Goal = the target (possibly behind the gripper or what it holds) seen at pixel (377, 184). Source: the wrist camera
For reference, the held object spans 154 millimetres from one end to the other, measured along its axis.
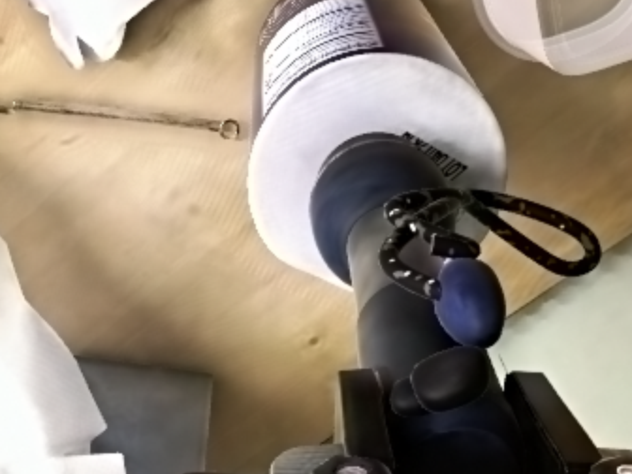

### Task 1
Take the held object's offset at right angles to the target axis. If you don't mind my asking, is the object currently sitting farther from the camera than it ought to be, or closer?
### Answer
closer
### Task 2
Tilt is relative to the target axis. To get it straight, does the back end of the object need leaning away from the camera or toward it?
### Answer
Away from the camera
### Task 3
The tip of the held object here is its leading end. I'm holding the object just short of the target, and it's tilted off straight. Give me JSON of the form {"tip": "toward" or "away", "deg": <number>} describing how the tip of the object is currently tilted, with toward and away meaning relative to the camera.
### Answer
{"tip": "away", "deg": 5.5}
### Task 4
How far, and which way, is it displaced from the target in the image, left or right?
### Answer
1 mm left
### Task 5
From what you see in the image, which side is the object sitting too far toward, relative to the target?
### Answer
The left
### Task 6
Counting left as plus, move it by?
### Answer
-1 mm
